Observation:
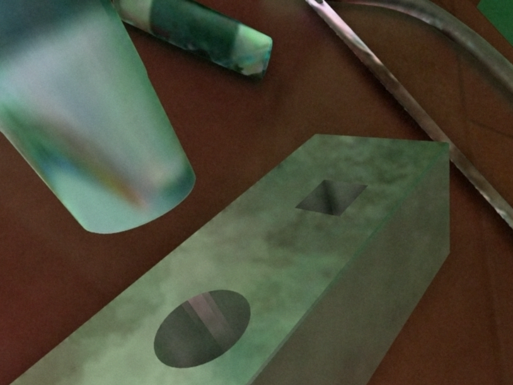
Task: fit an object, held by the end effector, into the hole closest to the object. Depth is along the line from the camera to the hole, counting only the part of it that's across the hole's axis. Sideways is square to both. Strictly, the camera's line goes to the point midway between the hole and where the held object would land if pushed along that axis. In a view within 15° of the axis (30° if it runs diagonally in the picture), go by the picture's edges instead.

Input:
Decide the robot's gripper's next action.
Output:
Swing the object's rear end 3 degrees to the near side, pivoting on its leading end. Move the object 4 mm left and 1 mm to the near side. Then slide it straight in.
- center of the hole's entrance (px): (202, 325)
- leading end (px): (142, 201)
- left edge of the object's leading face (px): (85, 229)
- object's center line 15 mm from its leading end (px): (83, 109)
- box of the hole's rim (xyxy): [153, 289, 250, 367]
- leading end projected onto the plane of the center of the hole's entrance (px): (215, 313)
